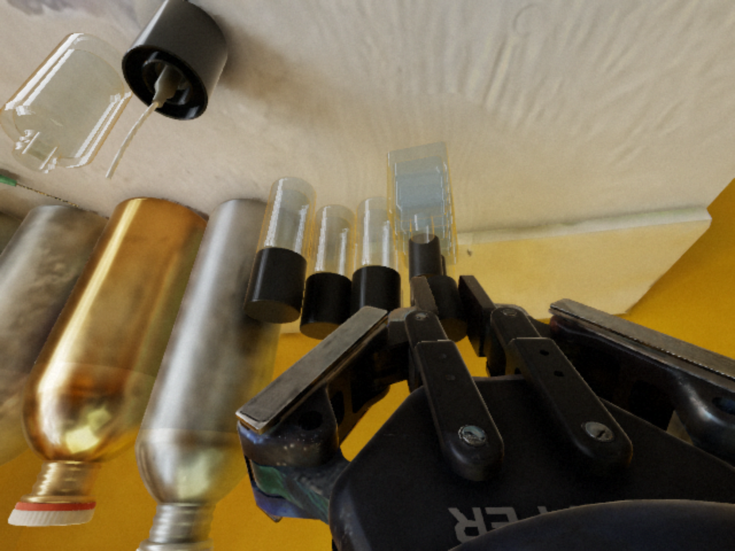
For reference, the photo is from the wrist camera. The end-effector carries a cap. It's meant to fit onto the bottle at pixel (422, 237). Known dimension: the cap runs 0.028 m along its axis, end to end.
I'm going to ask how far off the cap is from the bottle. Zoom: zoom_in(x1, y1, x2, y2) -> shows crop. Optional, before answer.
zoom_in(350, 160, 540, 350)
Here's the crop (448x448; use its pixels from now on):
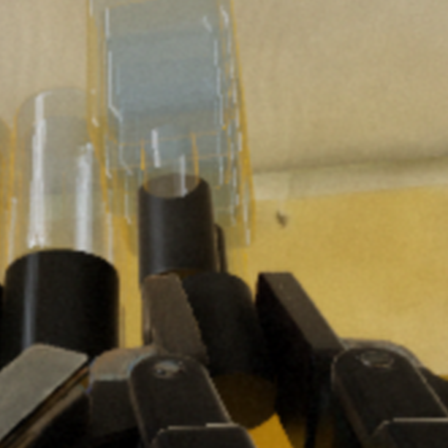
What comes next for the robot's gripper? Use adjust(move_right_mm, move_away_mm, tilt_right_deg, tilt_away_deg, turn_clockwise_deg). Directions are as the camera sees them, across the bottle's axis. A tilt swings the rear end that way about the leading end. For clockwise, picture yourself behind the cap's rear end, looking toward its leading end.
adjust(-6.0, -6.5, -6, 16, 0)
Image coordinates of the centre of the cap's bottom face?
[207, 304]
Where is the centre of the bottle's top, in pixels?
[170, 182]
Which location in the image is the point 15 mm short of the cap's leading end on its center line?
[219, 356]
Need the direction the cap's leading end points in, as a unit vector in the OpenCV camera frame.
[-0.01, -0.68, 0.74]
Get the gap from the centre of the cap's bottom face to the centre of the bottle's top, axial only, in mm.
28.4 mm
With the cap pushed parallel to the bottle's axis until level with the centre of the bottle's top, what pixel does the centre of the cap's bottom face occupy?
[198, 196]
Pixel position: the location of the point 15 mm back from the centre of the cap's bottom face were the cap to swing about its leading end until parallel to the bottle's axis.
[212, 368]
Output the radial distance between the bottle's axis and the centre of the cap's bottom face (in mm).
8.9 mm
